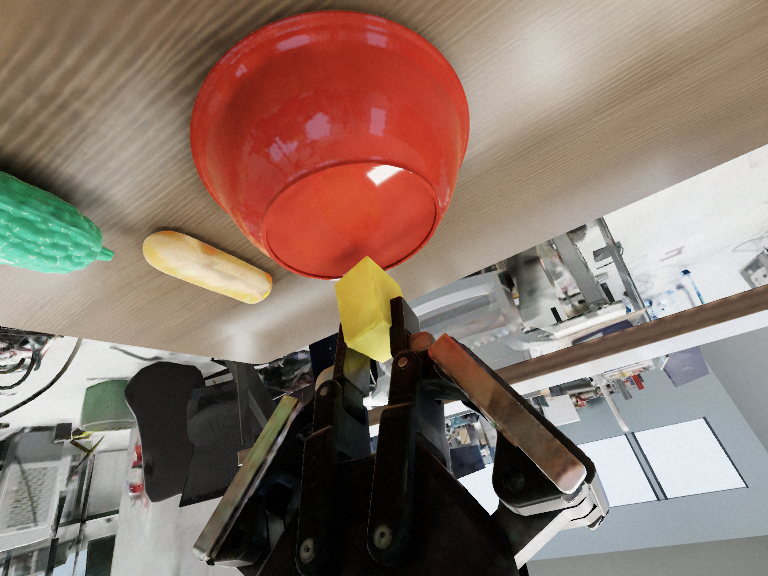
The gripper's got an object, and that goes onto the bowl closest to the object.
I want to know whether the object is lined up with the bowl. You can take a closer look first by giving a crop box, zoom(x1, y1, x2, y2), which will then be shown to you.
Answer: zoom(160, 80, 510, 430)
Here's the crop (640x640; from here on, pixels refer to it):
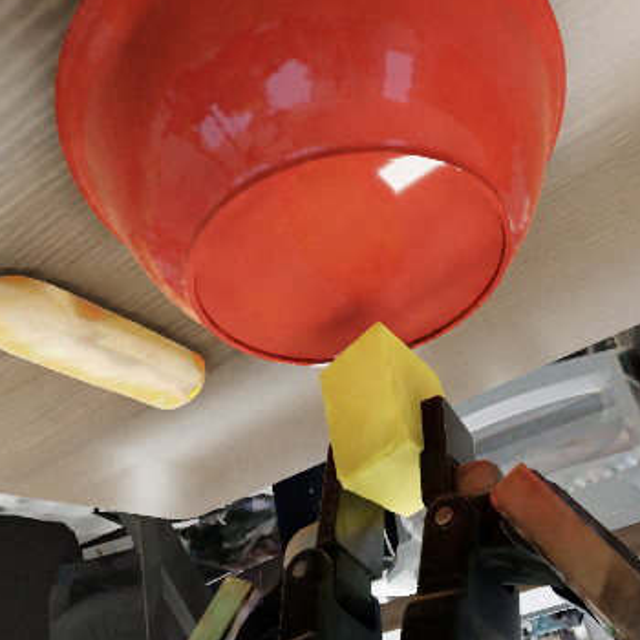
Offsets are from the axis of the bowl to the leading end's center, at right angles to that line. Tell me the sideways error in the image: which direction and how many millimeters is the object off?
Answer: Right, 1.4 mm
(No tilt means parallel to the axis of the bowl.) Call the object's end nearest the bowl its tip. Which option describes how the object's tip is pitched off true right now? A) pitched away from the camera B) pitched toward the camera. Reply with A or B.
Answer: A
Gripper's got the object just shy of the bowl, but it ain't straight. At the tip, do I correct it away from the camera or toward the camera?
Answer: Toward
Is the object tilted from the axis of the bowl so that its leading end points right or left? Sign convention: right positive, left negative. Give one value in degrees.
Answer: -1
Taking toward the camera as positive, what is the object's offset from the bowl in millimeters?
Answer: -21.1 mm
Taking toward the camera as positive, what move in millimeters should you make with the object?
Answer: 21.1 mm
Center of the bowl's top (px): [355, 278]
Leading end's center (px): [381, 374]
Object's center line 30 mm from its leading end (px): [401, 460]
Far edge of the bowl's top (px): [372, 354]
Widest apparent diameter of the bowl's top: 311 px
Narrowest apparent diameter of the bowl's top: 197 px
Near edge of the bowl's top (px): [329, 159]
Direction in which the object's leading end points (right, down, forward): [-0.22, -0.83, 0.51]
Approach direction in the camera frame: [-0.21, -0.87, 0.45]
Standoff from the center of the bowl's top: 21.9 mm
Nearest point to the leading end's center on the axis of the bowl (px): [368, 340]
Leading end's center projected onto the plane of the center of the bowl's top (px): [368, 316]
